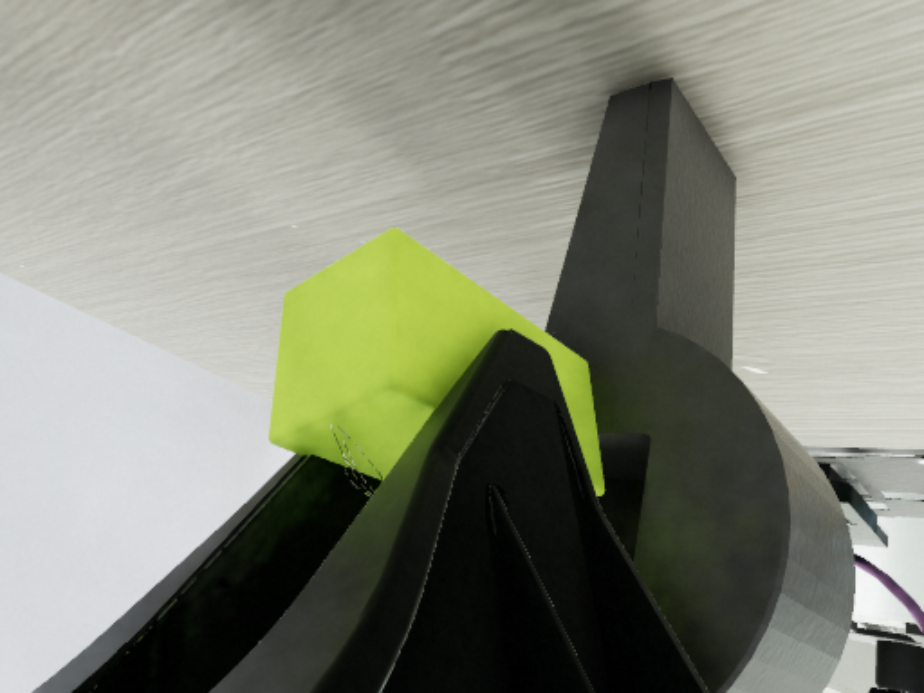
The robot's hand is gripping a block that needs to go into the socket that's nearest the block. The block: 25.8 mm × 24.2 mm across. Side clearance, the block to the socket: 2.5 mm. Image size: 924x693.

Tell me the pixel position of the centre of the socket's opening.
[562, 516]
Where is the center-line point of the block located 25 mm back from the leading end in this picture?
[450, 397]
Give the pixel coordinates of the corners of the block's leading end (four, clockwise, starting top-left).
[484, 402], [589, 360], [608, 495], [491, 529]
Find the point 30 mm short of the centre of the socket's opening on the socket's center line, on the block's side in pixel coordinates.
[457, 464]
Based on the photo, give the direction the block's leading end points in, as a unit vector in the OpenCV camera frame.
[0.64, 0.39, 0.66]
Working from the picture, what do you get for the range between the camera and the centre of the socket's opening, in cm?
13.8 cm
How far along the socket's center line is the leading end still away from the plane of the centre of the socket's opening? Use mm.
2.7 mm
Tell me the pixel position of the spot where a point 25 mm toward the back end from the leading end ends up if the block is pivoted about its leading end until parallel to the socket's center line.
[456, 394]
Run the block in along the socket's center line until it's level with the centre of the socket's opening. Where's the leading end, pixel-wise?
[548, 449]
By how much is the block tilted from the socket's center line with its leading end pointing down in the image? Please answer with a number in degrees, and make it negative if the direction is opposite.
-2
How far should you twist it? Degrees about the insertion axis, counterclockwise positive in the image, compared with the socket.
-18
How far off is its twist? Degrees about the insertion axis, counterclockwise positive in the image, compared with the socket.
+18
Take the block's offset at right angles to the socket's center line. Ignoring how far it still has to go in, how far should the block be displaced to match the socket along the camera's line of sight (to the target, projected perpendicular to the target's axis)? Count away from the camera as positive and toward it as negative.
-9.3 mm
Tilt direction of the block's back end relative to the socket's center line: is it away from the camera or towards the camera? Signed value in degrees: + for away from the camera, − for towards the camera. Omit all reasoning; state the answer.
2
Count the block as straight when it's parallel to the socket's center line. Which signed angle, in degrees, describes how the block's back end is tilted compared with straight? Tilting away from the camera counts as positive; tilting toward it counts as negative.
+2°
